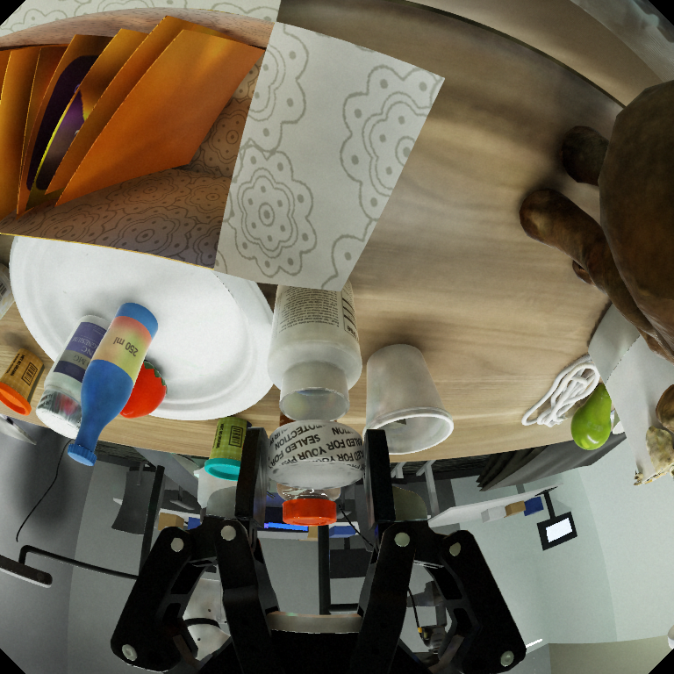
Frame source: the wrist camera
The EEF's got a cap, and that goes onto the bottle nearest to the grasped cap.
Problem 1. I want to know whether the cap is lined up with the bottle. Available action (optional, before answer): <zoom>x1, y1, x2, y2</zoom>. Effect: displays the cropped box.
<zoom>270, 330, 410, 470</zoom>
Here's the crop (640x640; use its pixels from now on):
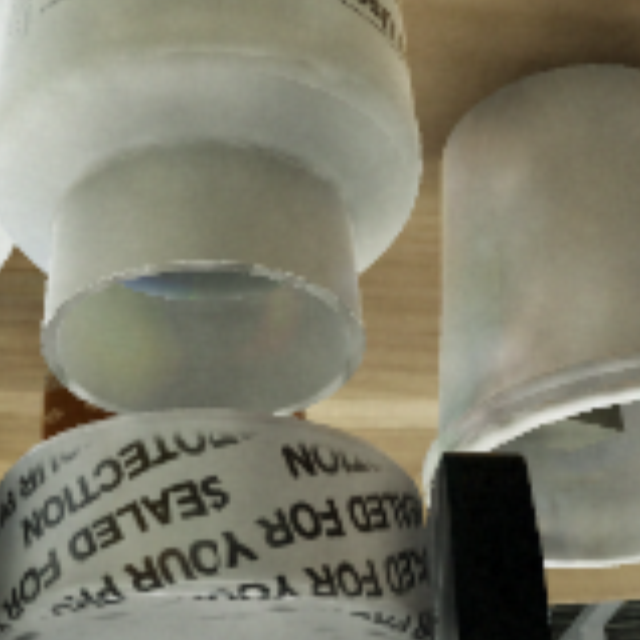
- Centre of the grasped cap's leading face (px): x=208, y=501
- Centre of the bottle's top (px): x=203, y=353
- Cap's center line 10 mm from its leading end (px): x=208, y=600
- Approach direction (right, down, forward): [-0.05, -0.72, 0.69]
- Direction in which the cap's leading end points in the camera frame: [-0.04, -0.72, 0.70]
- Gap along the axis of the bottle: 14.8 mm
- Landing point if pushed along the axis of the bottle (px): x=206, y=364
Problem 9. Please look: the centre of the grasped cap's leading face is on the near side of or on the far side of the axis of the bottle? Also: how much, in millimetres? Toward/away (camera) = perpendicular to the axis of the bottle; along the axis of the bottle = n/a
2.2 mm to the far side
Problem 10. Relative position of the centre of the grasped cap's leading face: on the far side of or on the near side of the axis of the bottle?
Far side
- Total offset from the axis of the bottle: 2.2 mm
